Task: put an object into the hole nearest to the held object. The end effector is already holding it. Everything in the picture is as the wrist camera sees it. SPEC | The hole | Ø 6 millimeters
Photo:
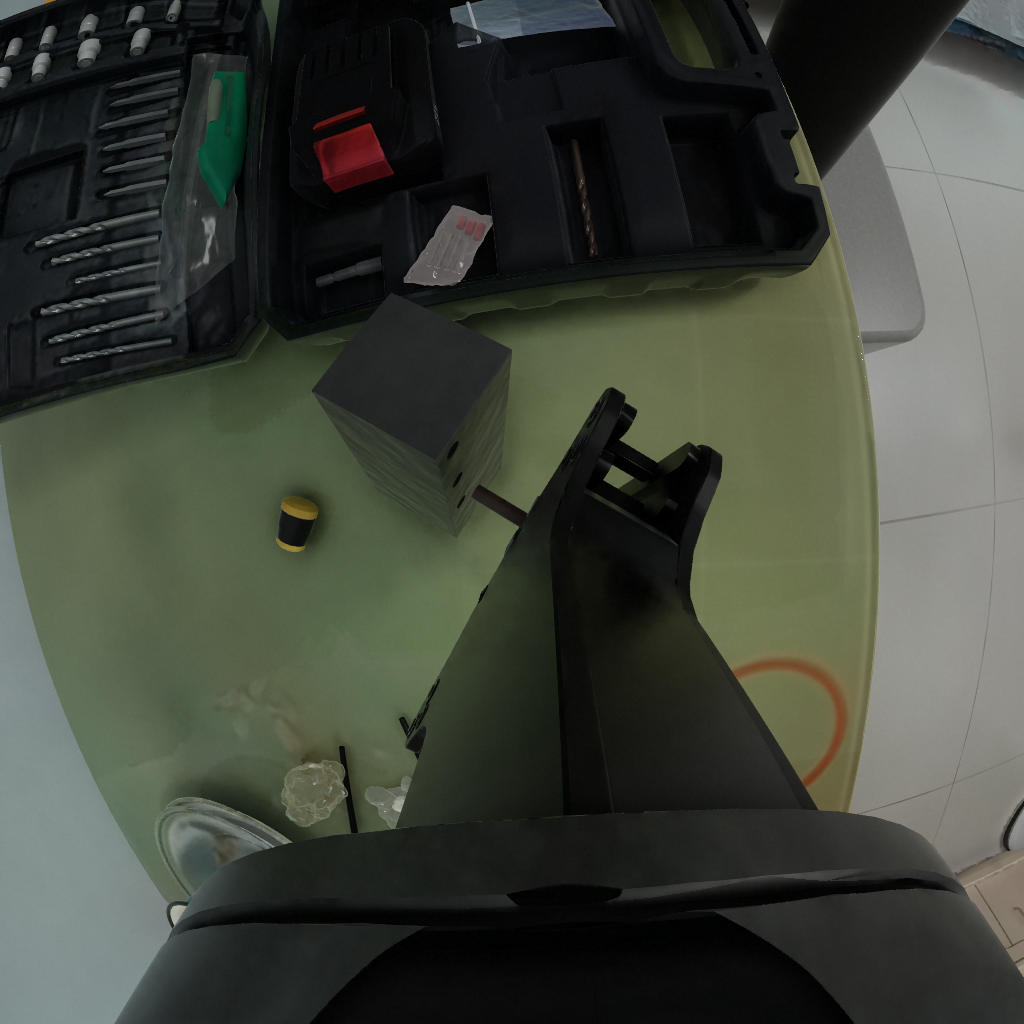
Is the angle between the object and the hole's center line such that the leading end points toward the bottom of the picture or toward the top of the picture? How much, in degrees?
1.6 degrees up
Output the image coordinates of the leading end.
[475, 491]
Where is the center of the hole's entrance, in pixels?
[457, 479]
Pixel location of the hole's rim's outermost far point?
[459, 480]
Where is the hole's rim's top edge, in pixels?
[462, 471]
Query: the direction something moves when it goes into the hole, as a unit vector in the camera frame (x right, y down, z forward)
[-0.87, -0.49, 0.08]
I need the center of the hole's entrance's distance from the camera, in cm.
16.8 cm
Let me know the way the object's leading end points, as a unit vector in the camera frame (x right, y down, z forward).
[-0.85, -0.52, 0.06]
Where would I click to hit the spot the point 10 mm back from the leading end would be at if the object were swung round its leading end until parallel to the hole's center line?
[501, 506]
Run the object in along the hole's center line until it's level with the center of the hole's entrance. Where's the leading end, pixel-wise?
[457, 480]
